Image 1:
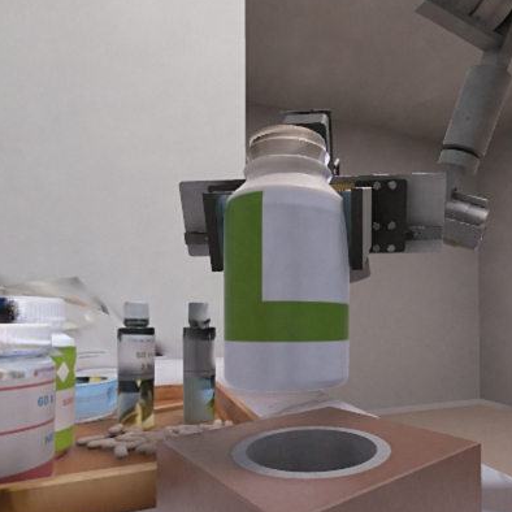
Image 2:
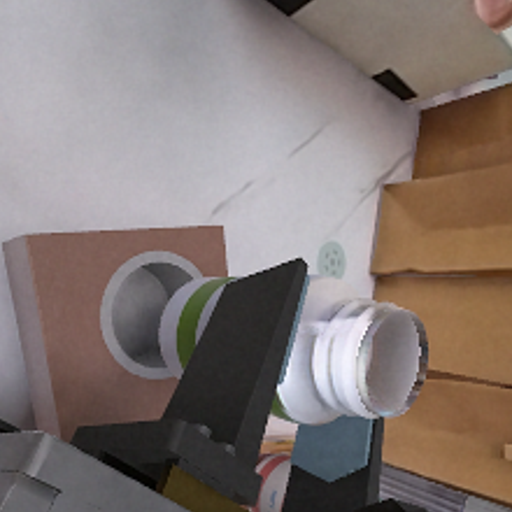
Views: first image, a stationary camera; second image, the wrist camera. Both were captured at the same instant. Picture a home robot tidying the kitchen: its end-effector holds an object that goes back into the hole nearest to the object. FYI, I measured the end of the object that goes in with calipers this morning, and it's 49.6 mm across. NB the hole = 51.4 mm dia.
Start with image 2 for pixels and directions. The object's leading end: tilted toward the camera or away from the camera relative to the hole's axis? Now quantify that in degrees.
away, 1°
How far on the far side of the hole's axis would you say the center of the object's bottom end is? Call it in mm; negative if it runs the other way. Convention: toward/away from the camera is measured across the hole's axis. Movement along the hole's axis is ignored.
+8.5
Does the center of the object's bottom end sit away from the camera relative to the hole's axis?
yes
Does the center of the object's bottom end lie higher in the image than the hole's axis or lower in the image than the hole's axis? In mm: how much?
lower, 5.0 mm
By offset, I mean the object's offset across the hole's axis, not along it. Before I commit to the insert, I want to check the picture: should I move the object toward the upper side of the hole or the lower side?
Move it toward the upper side in the picture.
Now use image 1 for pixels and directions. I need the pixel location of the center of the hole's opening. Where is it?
[312, 447]
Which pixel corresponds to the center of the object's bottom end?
[287, 382]
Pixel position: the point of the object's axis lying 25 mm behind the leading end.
[287, 320]
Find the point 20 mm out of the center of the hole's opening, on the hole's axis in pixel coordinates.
[311, 396]
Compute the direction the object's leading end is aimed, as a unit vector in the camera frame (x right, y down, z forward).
[0.00, 1.00, -0.03]
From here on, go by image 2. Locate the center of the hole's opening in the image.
[162, 316]
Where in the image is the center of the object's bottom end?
[204, 332]
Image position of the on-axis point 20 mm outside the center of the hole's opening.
[183, 318]
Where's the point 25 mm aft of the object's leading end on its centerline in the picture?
[238, 338]
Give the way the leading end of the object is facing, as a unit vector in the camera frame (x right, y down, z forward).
[-0.59, -0.12, 0.80]
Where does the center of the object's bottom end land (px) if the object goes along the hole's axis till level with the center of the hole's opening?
[175, 328]
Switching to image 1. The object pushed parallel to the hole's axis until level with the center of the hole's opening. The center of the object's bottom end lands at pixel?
[287, 446]
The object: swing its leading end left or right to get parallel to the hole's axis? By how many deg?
0°
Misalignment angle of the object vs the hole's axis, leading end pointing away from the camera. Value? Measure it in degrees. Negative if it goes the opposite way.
0
